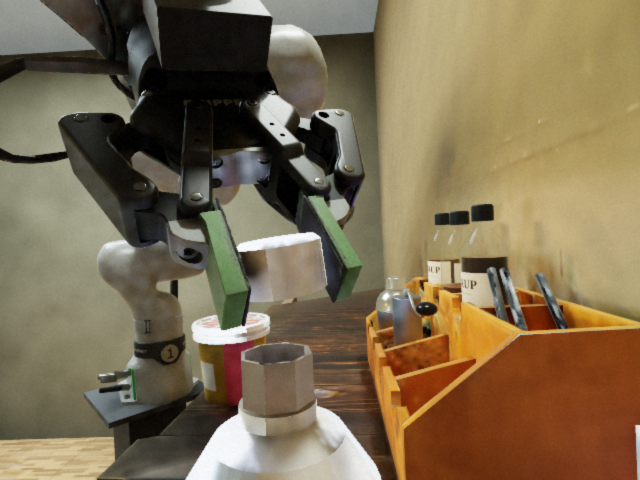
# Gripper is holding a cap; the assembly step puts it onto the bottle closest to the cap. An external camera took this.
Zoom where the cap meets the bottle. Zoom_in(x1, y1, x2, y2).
zoom_in(190, 190, 370, 370)
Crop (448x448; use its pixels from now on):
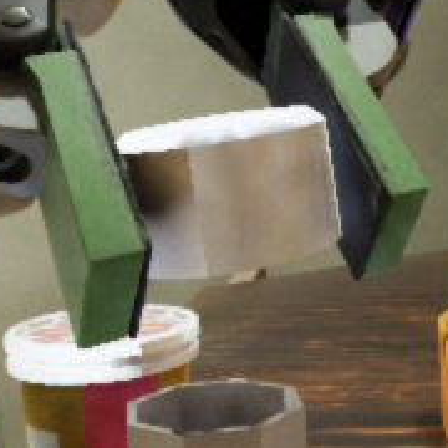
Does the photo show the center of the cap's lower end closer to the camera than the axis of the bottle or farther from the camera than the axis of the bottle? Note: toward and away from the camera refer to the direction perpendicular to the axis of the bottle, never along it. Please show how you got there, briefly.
Bottom at [237, 250], bottle at [215, 403]
Gap along the axis ≈ 22.1 mm
Pushed straight on, it lands at [243, 391]
Its miss has a component of 10.2 px farther from the camera
Scale that way ≈ 1.91 px/mm
Offset = 10.2 / 1.91 = 5.3 mm
Answer: farther
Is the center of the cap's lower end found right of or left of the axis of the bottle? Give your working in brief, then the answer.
Bottom at [237, 250], bottle at [215, 403]
Gap along the axis ≈ 22.1 mm
Pushed straight on, it lands at [243, 391]
Its miss has a component of 29.2 px right
Scale that way ≈ 6.58 px/mm
Offset = 29.2 / 6.58 = 4.4 mm
Answer: right
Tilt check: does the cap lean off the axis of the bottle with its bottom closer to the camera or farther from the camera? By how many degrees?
farther, 3°
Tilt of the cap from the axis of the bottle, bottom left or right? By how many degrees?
right, 6°
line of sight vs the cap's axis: 79°
